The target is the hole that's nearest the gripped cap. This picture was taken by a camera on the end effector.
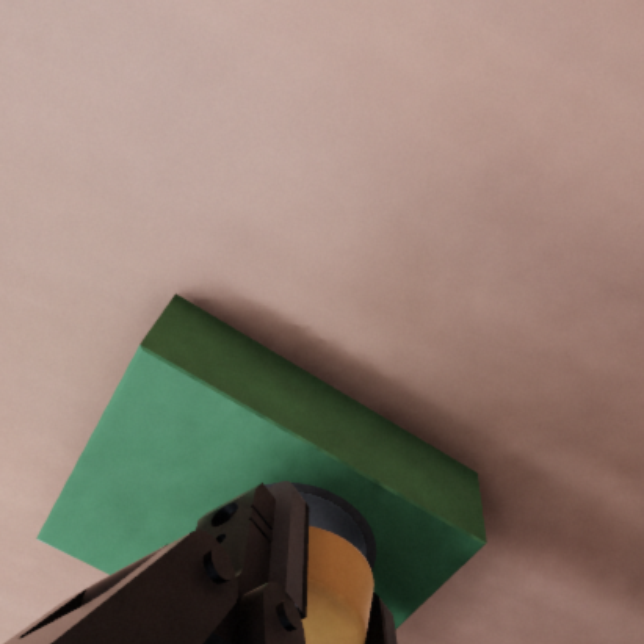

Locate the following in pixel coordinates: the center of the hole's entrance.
(294, 547)

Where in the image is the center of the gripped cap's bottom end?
(306, 572)

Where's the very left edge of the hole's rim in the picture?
(224, 534)

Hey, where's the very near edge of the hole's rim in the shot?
(304, 492)

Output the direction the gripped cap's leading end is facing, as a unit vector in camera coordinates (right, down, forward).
[0.17, -0.58, 0.80]

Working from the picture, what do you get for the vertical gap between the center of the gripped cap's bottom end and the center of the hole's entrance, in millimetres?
16 mm

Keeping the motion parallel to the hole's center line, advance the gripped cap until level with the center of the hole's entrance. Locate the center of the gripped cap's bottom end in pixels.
(314, 525)

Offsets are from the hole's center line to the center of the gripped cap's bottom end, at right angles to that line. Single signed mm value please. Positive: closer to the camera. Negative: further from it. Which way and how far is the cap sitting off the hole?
8

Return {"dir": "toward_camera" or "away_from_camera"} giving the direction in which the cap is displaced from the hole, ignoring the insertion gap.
{"dir": "toward_camera"}

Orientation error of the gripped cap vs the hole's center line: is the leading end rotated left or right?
Right
